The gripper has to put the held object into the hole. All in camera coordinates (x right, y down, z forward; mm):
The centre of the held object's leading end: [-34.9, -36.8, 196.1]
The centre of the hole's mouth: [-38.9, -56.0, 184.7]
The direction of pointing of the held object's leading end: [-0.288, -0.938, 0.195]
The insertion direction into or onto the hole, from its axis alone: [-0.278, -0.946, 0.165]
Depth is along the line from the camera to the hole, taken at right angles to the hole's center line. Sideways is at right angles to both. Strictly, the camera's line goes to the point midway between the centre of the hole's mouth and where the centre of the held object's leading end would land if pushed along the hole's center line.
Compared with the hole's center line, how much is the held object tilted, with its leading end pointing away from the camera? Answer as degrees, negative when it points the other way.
2

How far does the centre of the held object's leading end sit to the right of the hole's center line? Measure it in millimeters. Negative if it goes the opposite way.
0.2

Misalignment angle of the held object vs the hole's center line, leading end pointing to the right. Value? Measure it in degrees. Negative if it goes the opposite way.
0

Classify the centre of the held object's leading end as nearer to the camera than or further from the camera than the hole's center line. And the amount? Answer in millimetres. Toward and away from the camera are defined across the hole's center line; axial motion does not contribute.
14.6 mm further
